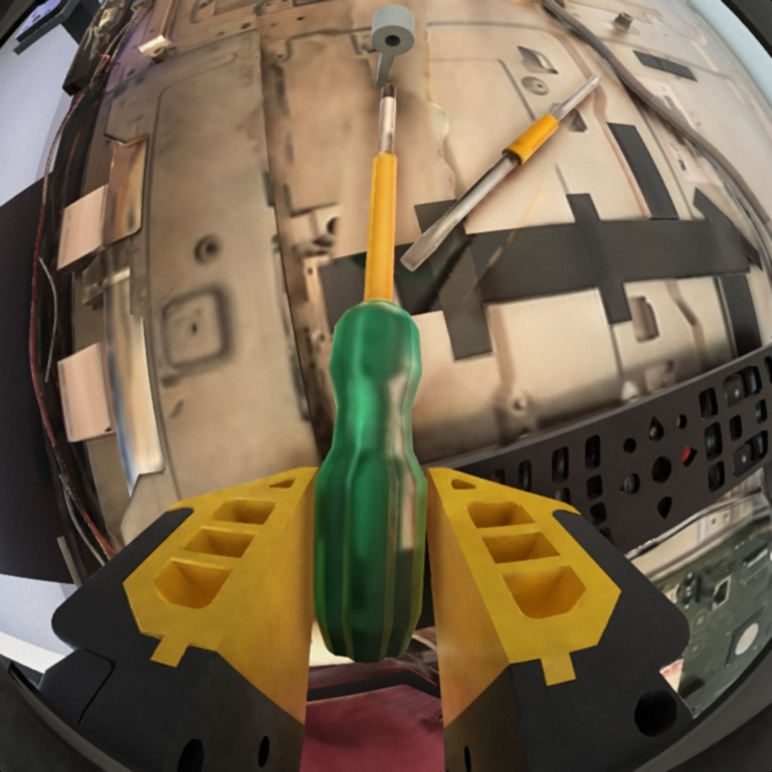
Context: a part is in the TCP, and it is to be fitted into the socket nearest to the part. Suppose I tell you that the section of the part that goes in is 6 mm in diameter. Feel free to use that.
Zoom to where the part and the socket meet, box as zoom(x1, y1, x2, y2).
zoom(320, 0, 450, 130)
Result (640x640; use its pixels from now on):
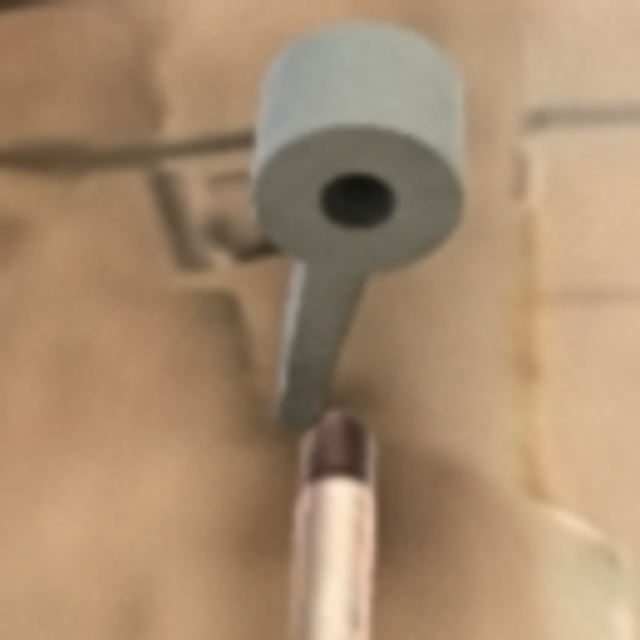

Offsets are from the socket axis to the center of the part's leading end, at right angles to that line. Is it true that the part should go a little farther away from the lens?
No

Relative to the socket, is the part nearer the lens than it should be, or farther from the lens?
Farther

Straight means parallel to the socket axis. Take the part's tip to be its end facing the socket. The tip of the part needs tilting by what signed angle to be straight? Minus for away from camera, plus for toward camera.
+10°

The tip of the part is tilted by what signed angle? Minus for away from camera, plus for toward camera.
-10°

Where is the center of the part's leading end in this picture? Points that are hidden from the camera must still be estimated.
[340, 418]

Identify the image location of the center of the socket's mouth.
[357, 201]

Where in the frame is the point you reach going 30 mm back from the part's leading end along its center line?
[329, 623]

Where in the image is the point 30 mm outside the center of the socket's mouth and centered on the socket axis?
[348, 404]

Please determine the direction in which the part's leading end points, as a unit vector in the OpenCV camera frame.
[0.03, -0.98, 0.22]

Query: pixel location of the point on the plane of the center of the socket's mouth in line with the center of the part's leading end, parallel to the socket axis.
[348, 259]

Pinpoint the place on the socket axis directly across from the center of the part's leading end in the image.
[350, 358]
